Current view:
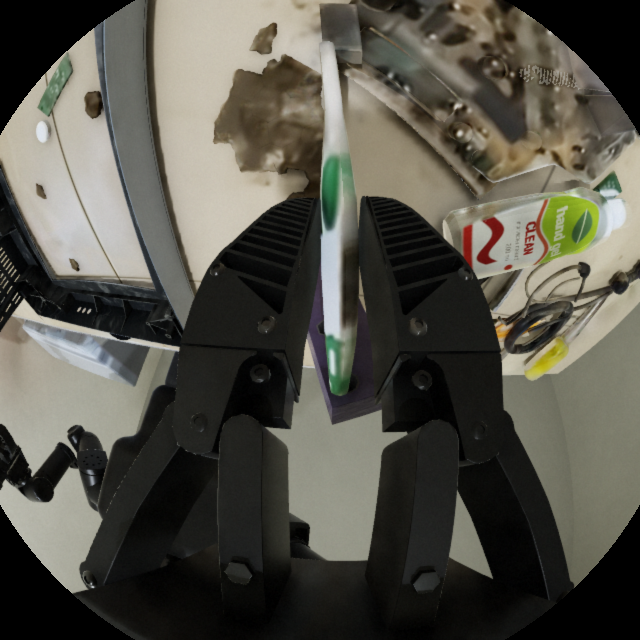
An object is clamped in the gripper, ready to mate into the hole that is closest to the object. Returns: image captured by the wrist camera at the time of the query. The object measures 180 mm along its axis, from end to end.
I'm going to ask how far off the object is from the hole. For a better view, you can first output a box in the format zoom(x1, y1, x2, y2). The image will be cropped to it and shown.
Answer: zoom(300, 320, 410, 430)
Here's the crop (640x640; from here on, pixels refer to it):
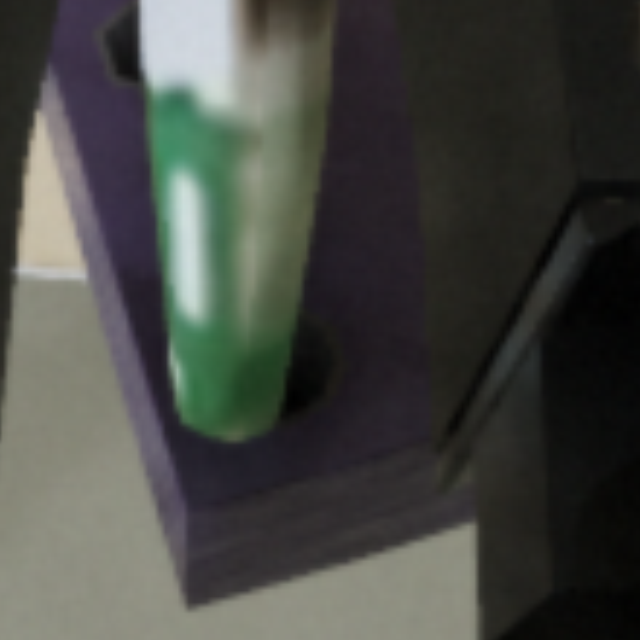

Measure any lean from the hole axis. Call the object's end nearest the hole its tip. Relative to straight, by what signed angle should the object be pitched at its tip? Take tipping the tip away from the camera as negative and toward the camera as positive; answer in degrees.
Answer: -23.8°

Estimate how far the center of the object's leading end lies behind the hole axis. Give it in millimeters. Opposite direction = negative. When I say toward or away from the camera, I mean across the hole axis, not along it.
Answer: -6.2

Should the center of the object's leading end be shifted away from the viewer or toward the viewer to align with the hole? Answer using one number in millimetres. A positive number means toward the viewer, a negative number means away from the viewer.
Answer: -6.2

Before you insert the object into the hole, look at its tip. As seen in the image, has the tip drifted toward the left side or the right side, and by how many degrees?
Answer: The right side, 2.1 degrees
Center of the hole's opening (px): (266, 363)
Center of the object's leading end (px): (228, 413)
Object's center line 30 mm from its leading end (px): (233, 134)
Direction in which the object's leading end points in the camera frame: [0.03, 0.87, 0.49]
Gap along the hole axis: 2.5 mm
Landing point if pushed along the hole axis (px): (227, 423)
